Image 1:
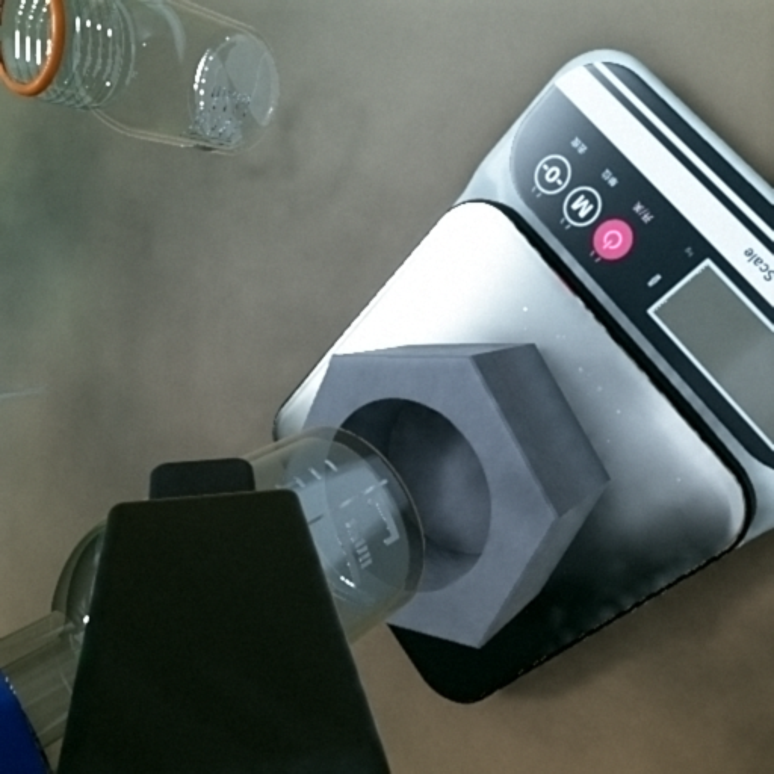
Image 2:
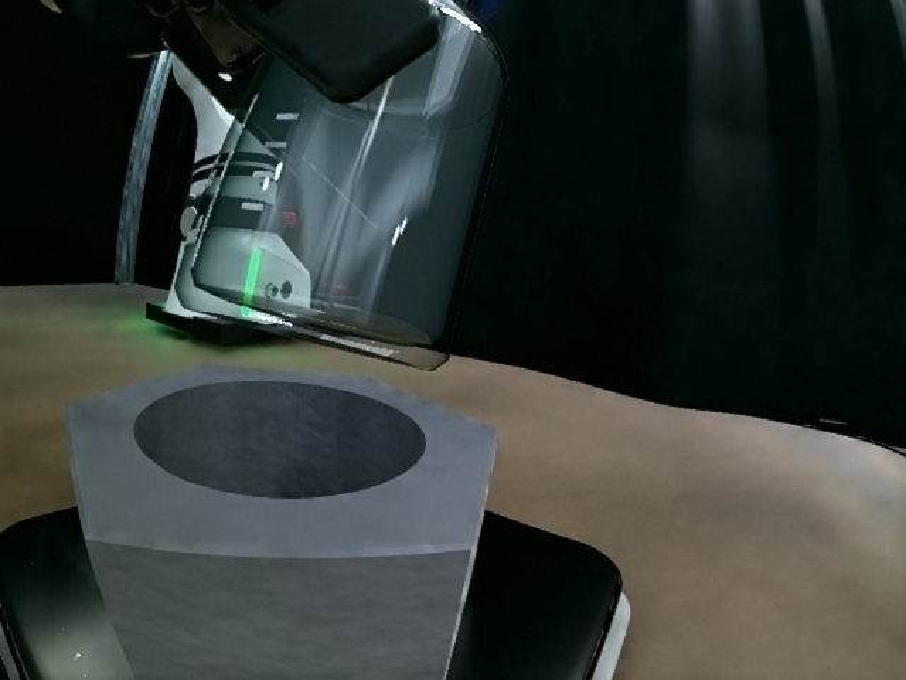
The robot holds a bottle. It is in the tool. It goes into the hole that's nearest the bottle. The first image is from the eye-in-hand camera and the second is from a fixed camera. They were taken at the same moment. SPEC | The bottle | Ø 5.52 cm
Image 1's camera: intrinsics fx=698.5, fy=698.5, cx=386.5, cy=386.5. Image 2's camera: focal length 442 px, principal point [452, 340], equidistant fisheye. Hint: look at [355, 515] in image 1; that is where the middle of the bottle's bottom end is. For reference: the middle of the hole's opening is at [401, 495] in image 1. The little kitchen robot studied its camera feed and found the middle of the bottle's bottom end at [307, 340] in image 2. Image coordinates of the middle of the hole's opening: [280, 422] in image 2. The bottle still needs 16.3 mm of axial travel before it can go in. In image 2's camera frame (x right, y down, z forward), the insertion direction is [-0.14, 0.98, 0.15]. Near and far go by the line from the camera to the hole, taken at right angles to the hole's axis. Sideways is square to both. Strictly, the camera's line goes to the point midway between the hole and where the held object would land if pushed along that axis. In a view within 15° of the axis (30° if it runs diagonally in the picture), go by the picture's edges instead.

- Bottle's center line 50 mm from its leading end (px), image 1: [201, 604]
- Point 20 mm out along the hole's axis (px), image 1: [360, 514]
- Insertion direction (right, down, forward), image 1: [0.57, -0.13, 0.81]
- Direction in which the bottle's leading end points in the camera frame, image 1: [0.68, -0.29, 0.67]
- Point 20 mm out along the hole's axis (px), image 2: [285, 321]
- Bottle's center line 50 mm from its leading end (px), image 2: [376, 115]
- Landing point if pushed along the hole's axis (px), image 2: [302, 420]
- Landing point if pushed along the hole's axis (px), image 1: [389, 500]

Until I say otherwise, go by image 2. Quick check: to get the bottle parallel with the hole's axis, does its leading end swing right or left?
Right

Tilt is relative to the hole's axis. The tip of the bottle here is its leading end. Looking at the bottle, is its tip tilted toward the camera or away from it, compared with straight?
toward

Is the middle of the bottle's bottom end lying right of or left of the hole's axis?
Right

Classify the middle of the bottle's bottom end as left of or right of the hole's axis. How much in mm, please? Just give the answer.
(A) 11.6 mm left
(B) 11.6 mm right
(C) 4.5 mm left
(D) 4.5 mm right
D

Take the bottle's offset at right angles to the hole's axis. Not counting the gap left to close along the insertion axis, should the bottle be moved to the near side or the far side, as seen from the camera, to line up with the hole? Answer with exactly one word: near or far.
near

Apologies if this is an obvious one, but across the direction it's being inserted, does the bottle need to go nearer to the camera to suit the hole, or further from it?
nearer
